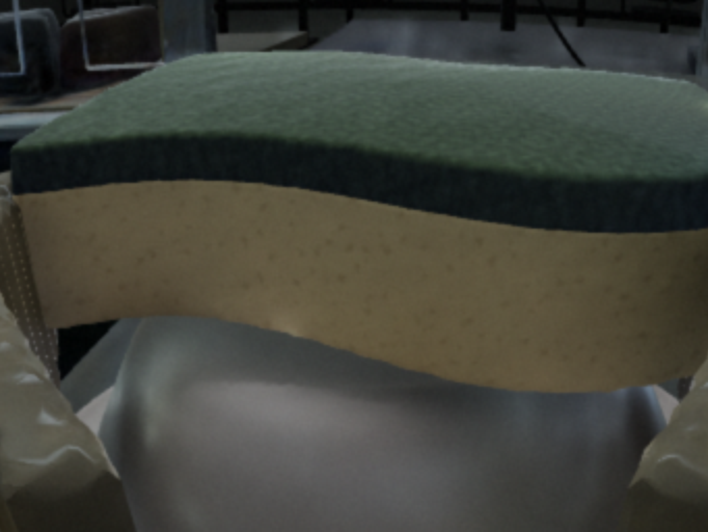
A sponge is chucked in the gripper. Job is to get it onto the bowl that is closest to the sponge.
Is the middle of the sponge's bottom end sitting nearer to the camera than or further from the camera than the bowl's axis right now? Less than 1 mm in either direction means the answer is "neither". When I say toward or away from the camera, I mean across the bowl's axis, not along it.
Further
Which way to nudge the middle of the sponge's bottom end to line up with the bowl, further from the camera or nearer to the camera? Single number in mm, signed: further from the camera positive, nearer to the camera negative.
-5.6
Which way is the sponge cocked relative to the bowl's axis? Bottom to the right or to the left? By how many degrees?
0 degrees
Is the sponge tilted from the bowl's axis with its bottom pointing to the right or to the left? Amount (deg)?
0 degrees
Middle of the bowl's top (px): (379, 287)
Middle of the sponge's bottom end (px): (380, 263)
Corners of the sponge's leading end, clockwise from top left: (9, 330), (213, 180), (660, 217), (693, 420)
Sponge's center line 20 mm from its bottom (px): (379, 151)
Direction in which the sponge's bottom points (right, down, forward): [-0.01, 0.90, 0.44]
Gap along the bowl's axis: 2.1 mm
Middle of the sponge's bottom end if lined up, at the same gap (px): (379, 276)
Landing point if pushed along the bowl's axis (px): (380, 274)
